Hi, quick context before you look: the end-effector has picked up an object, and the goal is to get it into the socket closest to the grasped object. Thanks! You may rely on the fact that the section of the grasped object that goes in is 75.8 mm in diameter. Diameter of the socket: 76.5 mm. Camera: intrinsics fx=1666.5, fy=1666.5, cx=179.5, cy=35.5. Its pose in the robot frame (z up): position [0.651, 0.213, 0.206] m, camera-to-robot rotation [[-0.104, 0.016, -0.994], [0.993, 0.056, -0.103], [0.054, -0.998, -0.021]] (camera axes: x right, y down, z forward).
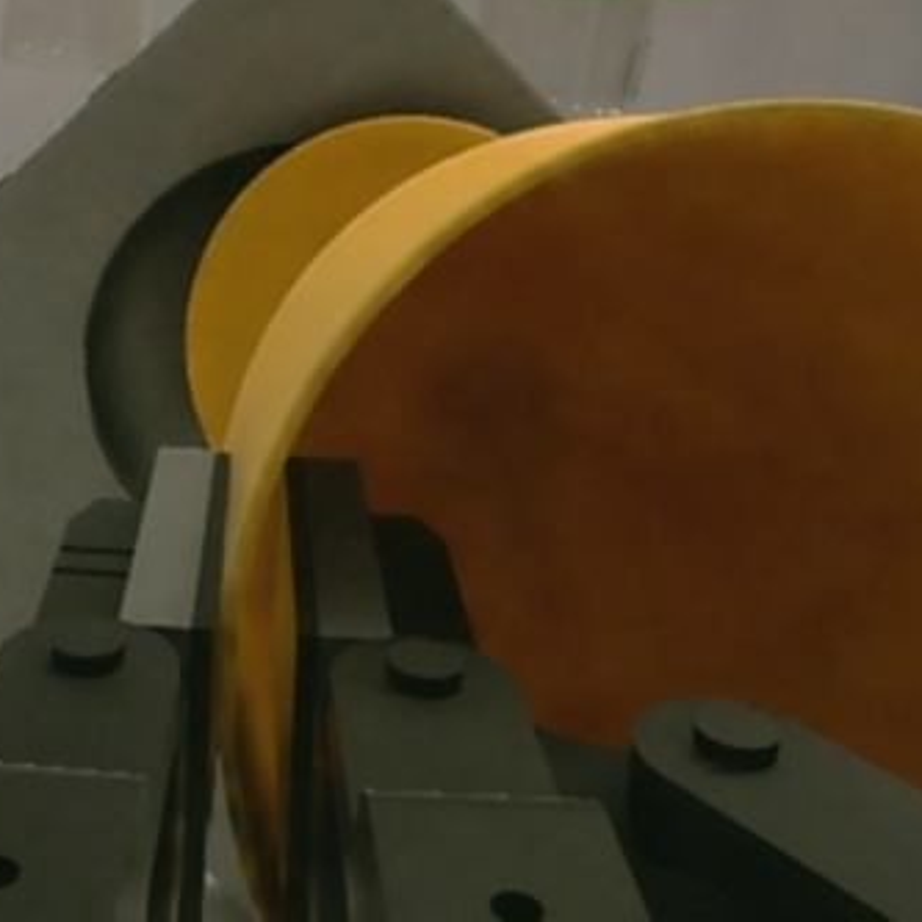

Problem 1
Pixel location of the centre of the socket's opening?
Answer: (301, 360)

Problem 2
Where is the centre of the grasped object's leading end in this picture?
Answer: (409, 339)

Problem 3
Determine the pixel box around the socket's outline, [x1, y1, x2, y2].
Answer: [82, 142, 518, 578]

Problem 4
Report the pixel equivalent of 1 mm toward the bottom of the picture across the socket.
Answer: 5.7

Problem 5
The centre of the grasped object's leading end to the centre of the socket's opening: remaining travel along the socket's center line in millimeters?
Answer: Unclear when looking along the axis: probably 0 to 16 mm. A side view would help.

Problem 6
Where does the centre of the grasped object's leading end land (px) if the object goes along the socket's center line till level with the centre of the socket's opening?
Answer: (400, 329)

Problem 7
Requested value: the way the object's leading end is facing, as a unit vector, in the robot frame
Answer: [-0.99, -0.13, -0.06]

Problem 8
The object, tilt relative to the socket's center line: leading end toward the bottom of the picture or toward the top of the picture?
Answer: down

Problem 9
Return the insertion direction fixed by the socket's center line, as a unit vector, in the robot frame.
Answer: [-0.99, -0.14, 0.00]

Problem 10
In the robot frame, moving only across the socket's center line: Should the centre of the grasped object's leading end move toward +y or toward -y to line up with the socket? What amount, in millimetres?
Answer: 16.8 mm -y

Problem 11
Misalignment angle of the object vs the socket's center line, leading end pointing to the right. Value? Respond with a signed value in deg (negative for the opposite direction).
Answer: 0

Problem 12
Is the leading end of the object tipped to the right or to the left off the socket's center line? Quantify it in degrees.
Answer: 0°

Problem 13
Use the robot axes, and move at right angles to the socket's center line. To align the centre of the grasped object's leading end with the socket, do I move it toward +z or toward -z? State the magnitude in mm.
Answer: 6.2 mm -z

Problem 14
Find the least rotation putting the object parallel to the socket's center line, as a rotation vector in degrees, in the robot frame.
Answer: [0, 3, 1]

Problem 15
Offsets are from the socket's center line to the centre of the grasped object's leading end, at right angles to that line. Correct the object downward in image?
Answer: Yes

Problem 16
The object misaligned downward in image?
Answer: No
